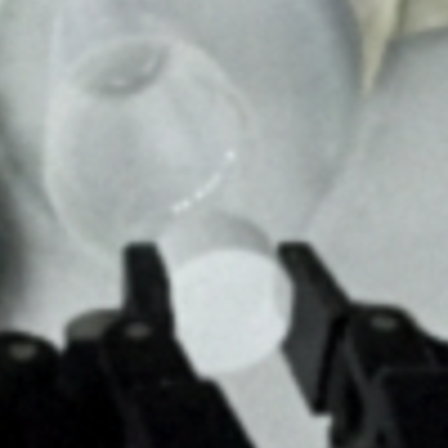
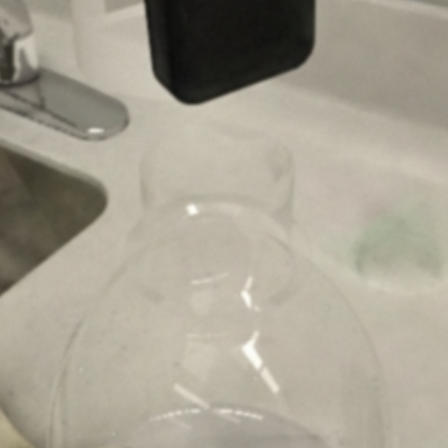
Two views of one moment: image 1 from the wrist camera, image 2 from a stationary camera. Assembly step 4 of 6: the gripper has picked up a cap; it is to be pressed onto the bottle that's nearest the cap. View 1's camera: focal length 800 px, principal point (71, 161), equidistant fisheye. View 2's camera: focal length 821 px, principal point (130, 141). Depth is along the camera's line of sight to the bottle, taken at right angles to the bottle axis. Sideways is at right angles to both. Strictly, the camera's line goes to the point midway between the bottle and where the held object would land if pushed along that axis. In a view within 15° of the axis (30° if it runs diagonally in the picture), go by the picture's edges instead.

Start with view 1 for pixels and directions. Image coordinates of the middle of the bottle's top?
(175, 226)
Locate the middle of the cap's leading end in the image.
(211, 273)
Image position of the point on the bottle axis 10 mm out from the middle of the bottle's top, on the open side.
(180, 242)
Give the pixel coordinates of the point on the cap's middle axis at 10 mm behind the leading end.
(219, 295)
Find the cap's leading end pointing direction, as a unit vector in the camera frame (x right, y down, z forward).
[-0.01, -0.35, 0.94]
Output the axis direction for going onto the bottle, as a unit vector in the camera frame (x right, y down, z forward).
[-0.01, -0.33, 0.94]
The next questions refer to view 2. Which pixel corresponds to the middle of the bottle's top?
(216, 246)
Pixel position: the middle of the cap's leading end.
(173, 51)
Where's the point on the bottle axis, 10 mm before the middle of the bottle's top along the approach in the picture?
(216, 200)
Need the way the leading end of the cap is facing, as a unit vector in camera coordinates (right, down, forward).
[0.05, 0.85, 0.53]
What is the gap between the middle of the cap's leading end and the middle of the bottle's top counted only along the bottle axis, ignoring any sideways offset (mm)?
38.4
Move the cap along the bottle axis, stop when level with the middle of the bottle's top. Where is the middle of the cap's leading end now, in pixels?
(180, 247)
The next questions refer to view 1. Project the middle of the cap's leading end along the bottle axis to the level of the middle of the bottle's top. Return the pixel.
(186, 206)
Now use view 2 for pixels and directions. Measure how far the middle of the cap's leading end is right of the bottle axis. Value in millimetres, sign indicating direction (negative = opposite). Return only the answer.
-6.4
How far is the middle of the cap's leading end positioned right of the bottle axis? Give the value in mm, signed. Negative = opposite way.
-6.4
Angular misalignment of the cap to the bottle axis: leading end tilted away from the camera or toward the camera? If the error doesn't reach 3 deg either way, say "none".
none
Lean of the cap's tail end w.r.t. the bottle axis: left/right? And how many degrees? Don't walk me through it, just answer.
0.9 deg right
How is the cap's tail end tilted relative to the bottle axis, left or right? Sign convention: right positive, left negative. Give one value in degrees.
0.9
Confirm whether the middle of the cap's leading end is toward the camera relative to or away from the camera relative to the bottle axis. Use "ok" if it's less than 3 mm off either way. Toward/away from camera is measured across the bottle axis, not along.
ok
